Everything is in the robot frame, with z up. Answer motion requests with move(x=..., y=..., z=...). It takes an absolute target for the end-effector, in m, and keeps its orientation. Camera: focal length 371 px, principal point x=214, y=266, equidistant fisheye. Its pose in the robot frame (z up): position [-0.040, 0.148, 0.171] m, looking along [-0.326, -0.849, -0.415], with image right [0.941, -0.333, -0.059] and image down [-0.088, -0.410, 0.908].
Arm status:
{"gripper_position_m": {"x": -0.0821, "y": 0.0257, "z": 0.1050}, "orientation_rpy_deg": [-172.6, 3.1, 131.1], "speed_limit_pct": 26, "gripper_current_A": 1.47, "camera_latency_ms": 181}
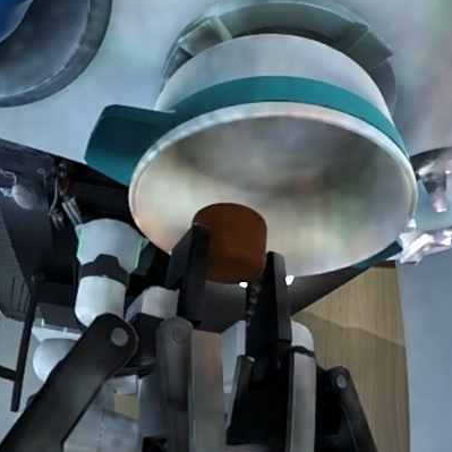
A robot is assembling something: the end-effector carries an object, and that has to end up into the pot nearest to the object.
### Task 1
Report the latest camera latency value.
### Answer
181 ms

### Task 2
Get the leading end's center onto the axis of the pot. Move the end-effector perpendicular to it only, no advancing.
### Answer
move(x=-0.0660, y=0.0153, z=0.1050)

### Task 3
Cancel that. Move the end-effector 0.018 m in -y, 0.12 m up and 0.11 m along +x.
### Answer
move(x=0.0279, y=0.0077, z=0.2250)
